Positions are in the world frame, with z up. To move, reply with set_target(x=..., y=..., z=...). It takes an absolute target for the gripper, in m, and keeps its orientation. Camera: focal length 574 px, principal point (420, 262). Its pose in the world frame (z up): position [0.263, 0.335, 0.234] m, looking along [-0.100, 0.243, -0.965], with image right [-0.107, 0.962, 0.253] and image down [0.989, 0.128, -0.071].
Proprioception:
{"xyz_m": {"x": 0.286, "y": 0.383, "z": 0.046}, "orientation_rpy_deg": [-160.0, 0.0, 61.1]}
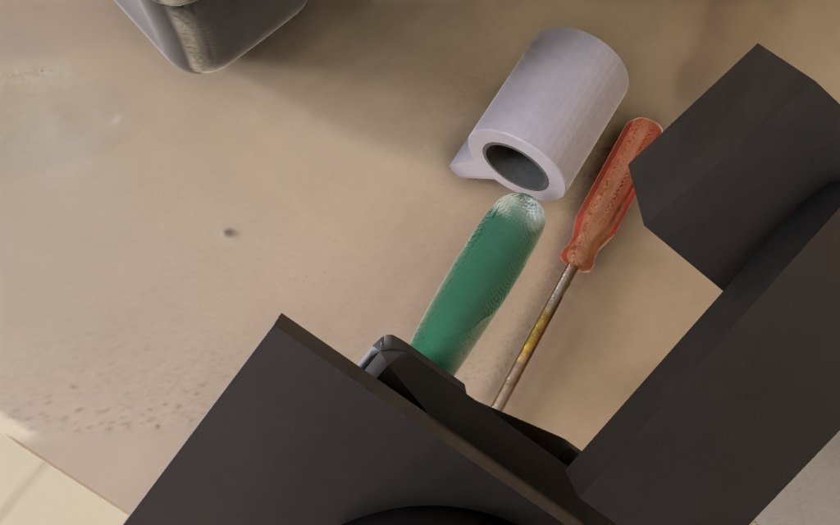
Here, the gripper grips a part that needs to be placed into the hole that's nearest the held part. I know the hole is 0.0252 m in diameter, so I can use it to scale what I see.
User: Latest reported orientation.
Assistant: [-160.0, 0.0, 61.1]
